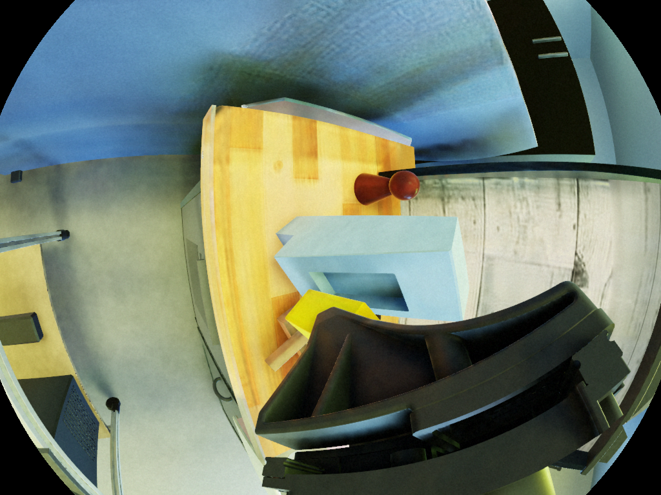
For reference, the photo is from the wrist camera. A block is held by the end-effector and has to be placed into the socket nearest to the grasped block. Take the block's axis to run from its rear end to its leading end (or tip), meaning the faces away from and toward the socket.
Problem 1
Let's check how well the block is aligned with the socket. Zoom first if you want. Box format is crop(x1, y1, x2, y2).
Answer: crop(230, 200, 430, 400)
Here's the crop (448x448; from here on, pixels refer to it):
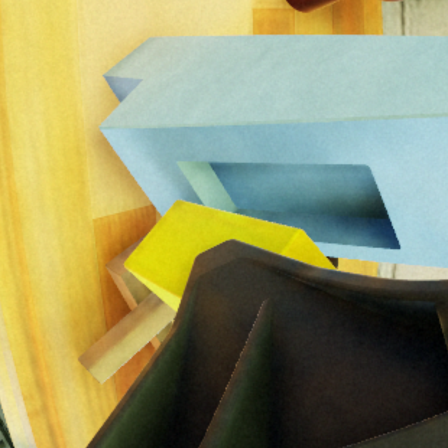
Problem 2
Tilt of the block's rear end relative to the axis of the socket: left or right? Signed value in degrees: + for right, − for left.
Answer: -5
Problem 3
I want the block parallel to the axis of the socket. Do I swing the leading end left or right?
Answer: Left
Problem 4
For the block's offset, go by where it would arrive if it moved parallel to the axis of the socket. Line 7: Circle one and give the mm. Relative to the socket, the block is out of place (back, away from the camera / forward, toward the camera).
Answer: Back, away from the camera, 12 mm
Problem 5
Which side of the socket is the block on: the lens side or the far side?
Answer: the far side
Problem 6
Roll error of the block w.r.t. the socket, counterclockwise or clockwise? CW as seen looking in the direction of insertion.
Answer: Counterclockwise
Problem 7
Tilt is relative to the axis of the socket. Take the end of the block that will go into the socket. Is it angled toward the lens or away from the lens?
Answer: Toward the lens
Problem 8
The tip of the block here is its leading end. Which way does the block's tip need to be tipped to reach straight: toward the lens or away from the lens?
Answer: Away from the lens, by 13°.
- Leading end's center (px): [259, 241]
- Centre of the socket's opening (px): [282, 204]
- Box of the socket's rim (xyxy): [175, 160, 401, 250]
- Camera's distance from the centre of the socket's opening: 15.2 cm
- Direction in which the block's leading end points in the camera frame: [0.59, -0.69, 0.41]
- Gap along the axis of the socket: 7 mm
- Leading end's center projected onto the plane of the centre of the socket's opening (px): [270, 222]
